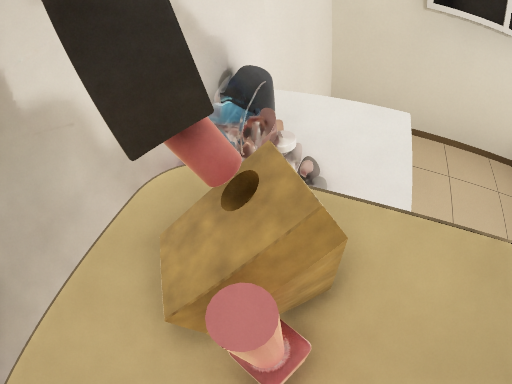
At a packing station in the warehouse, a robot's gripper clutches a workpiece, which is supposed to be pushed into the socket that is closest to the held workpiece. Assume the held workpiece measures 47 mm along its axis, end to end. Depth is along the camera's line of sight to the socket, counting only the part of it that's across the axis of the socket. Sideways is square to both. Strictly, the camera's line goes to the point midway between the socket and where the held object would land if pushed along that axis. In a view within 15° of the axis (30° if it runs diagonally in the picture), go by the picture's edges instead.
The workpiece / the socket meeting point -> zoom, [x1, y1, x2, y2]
[180, 90, 300, 210]
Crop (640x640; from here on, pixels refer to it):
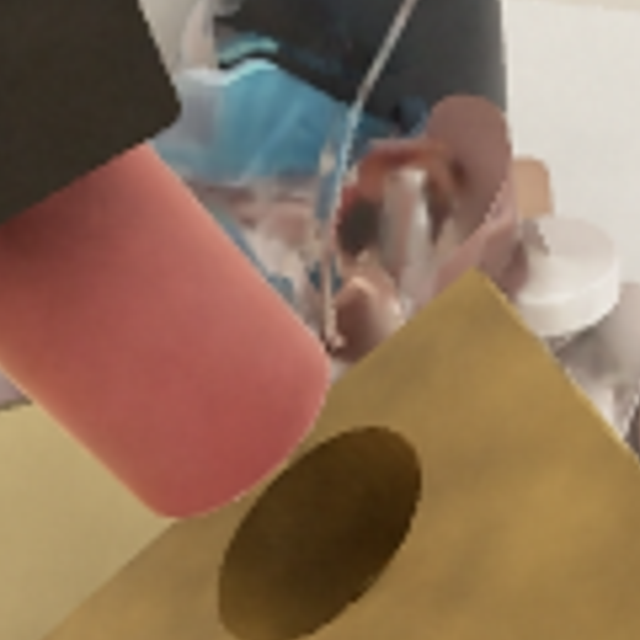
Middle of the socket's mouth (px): (314, 533)
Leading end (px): (244, 436)
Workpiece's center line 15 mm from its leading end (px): (96, 275)
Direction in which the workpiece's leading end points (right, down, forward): [0.52, 0.59, 0.62]
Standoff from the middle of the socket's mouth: 9.3 mm
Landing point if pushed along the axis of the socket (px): (332, 516)
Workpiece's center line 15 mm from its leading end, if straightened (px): (80, 288)
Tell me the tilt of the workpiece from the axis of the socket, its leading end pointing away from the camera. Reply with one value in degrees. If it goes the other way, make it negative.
1
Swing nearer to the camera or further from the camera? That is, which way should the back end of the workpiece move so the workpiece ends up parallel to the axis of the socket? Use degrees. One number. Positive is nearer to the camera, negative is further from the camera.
-1
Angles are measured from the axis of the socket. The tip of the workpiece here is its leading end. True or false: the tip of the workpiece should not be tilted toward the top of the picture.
False
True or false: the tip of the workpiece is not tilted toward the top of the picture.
True
